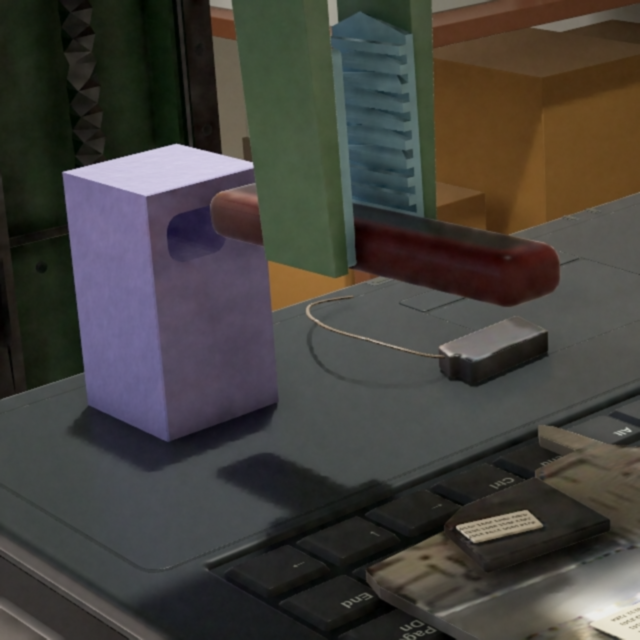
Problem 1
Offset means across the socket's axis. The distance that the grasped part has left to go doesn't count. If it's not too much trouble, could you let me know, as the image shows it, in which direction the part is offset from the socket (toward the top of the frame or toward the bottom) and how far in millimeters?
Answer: Toward the top of the frame, 8.0 mm
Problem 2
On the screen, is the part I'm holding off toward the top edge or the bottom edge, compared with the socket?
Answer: top
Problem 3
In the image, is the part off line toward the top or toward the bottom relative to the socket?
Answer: Toward the top
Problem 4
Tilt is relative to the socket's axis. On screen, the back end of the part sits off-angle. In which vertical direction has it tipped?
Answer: Up
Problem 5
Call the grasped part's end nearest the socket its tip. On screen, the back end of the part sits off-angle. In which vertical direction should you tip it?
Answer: Down
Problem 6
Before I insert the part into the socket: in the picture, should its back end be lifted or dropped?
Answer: Dropped
